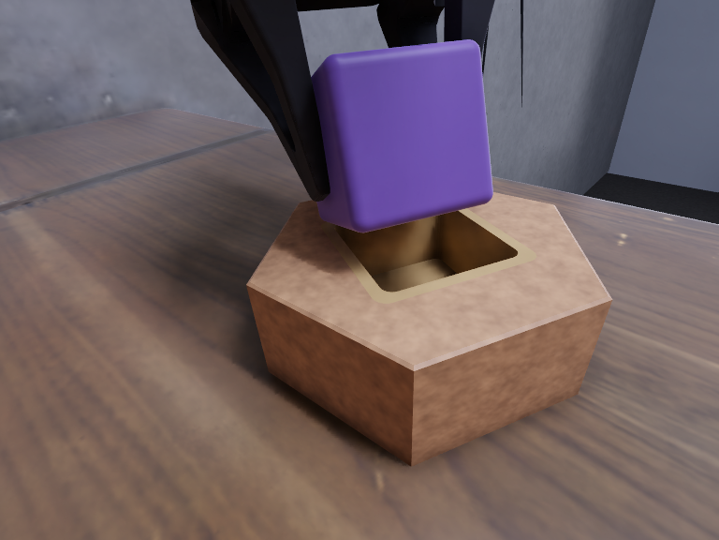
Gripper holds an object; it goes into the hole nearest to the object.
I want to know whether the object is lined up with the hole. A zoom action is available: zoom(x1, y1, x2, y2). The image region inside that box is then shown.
zoom(220, 0, 640, 420)
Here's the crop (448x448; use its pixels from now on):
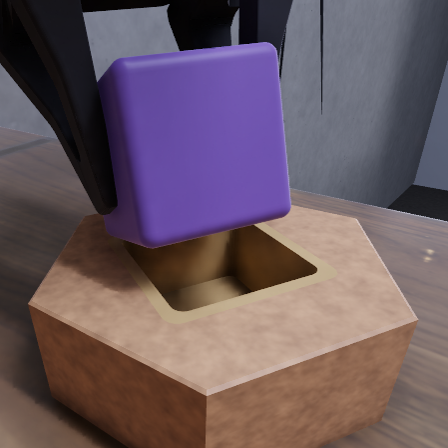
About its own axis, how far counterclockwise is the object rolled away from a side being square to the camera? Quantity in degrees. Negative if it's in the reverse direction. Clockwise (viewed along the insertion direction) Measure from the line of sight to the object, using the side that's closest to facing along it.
+23
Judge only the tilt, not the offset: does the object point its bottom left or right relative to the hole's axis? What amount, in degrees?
right, 9°
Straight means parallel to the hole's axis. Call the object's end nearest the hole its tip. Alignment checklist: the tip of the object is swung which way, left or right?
right
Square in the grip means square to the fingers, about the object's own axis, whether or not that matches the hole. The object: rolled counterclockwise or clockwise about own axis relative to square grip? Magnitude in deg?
counterclockwise, 1°
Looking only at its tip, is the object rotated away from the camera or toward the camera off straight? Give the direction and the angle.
Toward the camera, 17°
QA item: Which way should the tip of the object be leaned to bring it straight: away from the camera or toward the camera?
The tip should be leaned 17° away from the camera.
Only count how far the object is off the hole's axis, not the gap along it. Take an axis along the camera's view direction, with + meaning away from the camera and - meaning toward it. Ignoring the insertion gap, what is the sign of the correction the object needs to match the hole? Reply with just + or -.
-
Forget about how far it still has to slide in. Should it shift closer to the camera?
Yes
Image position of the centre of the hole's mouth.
(212, 254)
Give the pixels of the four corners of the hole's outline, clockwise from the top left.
(119, 240), (237, 213), (323, 271), (176, 314)
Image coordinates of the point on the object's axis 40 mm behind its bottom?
(168, 78)
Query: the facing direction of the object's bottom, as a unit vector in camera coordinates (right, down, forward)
[0.18, 0.95, 0.26]
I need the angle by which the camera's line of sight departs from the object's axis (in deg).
82°
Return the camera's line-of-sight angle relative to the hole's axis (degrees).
61°
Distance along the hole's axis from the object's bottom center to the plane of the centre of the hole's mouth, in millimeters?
8 mm
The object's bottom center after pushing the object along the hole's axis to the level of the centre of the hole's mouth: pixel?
(191, 252)
